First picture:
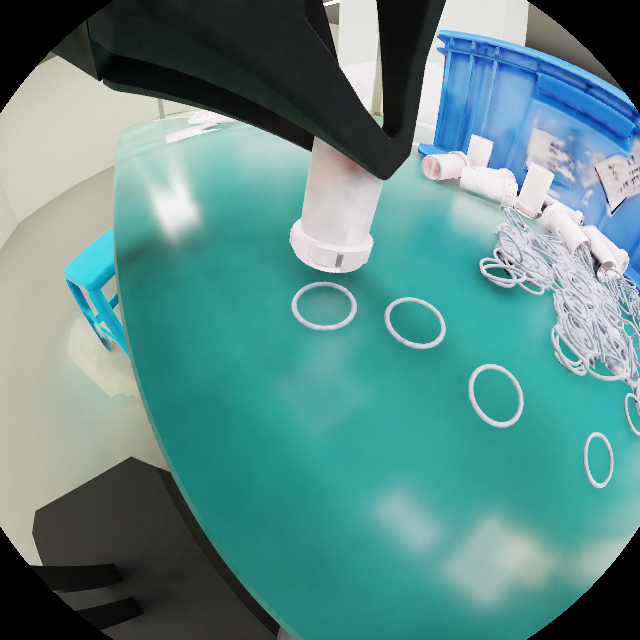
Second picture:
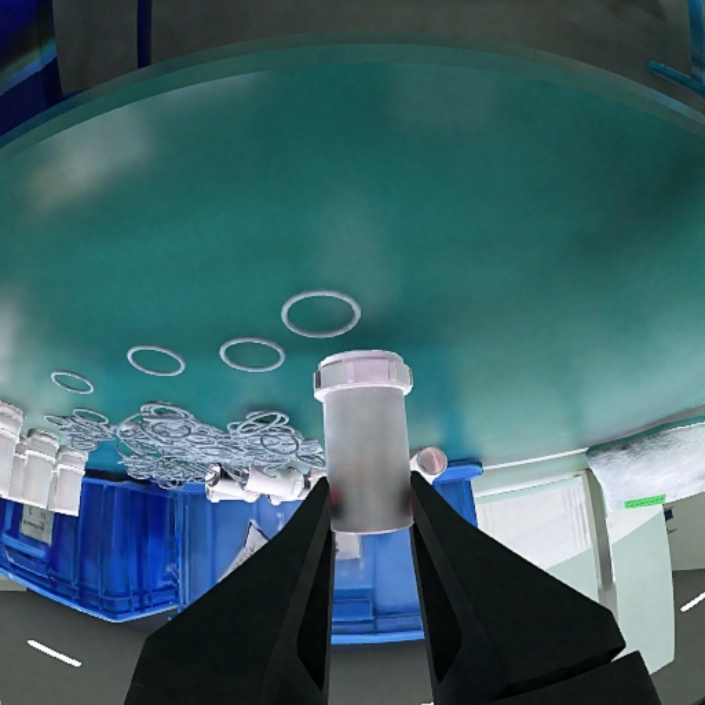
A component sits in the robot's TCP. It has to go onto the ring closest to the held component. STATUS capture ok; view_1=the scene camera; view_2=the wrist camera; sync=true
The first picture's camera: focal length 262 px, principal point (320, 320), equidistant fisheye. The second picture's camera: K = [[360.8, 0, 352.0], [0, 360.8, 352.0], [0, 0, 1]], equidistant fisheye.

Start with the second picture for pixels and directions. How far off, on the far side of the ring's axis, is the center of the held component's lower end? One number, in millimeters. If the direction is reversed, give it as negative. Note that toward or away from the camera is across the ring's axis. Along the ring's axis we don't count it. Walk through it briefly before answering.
The second picture: leading end at (360, 362), ring at (320, 317)
The first picture: leading end at (328, 254), ring at (324, 303)
Let g be the gap along the axis, d the offset away from the second picture's camera, and s the offset to the right in the second picture
s ≈ 11.5 mm
In the second picture it looks 14.3 mm out along the axis: 0.82 g + 0.57 d - 0.04 s = 14.3
In the first picture it looks 0.8 mm across the axis (right is positive): 0.77 d - 0.64 s = 0.8
Solving: g = 10.6 mm, d = 10.6 mm
So: 10.6
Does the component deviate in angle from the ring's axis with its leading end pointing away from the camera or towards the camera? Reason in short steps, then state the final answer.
If it were straight, the component would be seen about 62° from end-on
It's seen about 73° from end-on
Its tail end leans 73 - 62 = 11° away from the camera, so its leading end points towards the camera
So: Towards
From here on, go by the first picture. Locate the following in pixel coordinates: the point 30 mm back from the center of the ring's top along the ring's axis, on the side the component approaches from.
(327, 232)
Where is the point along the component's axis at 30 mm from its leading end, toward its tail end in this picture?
(345, 179)
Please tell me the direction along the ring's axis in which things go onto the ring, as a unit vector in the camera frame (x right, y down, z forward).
[-0.02, 0.64, 0.77]
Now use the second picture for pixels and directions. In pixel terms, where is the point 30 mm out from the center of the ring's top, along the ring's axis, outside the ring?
(323, 411)
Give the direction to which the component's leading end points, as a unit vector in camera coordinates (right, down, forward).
[-0.06, -0.95, 0.31]
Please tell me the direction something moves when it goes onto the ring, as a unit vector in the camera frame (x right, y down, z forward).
[-0.06, -0.87, 0.49]
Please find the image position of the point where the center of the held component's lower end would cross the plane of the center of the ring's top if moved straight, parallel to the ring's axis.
(358, 334)
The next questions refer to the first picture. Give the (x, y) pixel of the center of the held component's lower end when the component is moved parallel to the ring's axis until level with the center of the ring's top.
(327, 275)
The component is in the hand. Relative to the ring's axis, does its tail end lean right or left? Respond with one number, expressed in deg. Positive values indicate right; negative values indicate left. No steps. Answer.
8
